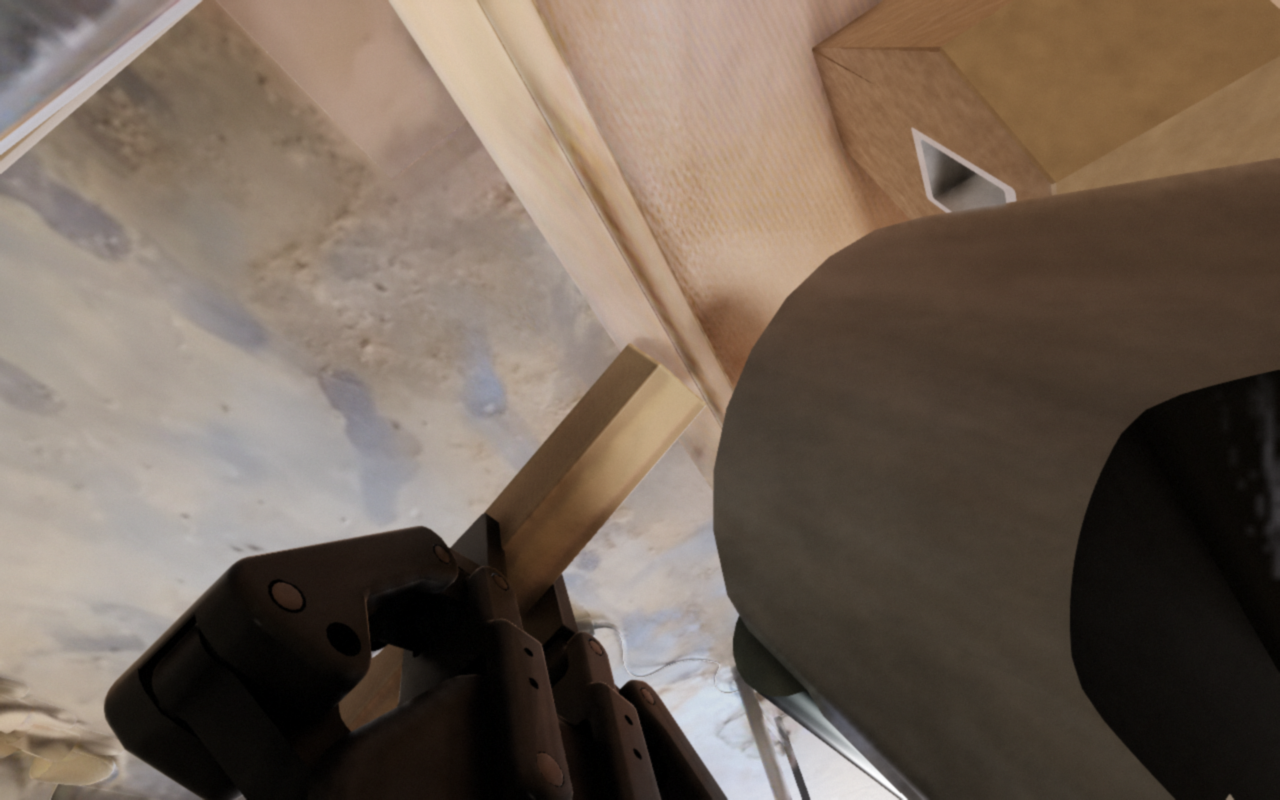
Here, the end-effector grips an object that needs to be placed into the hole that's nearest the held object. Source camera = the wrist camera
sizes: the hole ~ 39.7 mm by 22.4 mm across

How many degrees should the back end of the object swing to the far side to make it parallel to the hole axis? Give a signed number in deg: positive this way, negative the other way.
10.8

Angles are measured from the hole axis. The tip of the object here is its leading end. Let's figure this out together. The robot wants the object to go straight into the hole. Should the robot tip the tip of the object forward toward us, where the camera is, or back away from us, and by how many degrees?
Forward toward us, 10.8 degrees.

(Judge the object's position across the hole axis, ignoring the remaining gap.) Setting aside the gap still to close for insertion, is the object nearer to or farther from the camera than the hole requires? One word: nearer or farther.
nearer

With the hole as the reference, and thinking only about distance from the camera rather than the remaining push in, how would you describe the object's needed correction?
Further from the camera

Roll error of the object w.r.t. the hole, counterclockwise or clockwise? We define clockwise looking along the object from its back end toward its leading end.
Counterclockwise

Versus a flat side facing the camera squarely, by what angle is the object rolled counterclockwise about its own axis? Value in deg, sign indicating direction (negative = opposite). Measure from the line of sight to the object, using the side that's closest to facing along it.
-21.0

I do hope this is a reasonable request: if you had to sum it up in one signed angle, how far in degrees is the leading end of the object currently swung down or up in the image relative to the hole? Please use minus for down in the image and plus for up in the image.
+19.3°

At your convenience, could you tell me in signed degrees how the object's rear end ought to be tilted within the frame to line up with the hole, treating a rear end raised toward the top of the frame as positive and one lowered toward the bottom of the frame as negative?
+19.3°
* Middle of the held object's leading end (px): (665, 371)
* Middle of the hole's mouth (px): (964, 194)
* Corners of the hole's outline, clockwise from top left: (920, 138), (1004, 190), (1012, 256), (933, 197)
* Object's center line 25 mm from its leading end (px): (614, 431)
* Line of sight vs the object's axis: 87.6 deg
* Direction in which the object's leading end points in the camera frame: [0.65, -0.76, -0.02]
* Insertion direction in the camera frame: [0.85, -0.49, -0.20]
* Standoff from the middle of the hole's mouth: 100 mm
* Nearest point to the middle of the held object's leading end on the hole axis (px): (666, 368)
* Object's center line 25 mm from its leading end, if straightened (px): (599, 409)
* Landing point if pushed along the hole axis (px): (971, 194)
